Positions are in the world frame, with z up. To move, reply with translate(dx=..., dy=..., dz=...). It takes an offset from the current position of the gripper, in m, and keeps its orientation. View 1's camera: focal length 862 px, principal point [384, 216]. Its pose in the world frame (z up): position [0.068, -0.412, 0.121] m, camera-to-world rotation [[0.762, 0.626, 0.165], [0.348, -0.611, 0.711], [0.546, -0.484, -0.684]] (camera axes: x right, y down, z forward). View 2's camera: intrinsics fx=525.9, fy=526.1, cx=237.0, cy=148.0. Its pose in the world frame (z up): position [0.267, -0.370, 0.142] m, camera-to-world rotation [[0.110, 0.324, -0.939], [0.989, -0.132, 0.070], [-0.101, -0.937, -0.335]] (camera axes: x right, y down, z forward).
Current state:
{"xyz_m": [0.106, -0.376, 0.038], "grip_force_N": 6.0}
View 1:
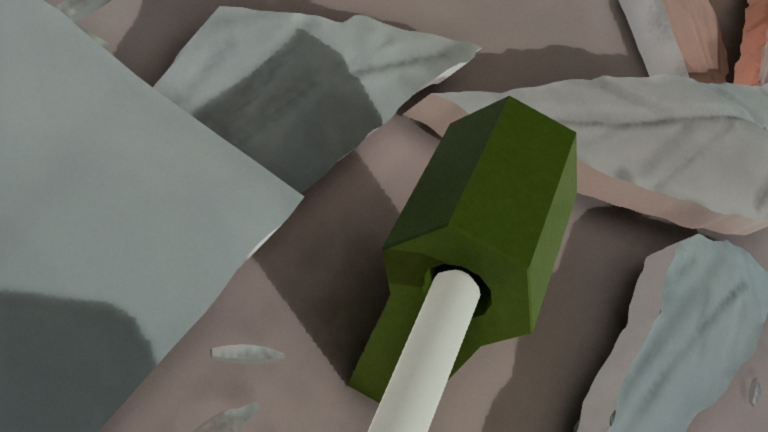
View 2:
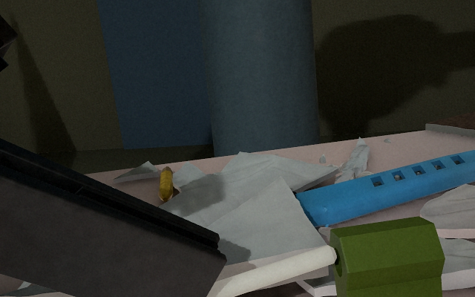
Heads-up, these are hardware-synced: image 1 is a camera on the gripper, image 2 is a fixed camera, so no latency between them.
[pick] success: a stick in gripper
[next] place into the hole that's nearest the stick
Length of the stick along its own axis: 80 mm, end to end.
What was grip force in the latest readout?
6.0 N
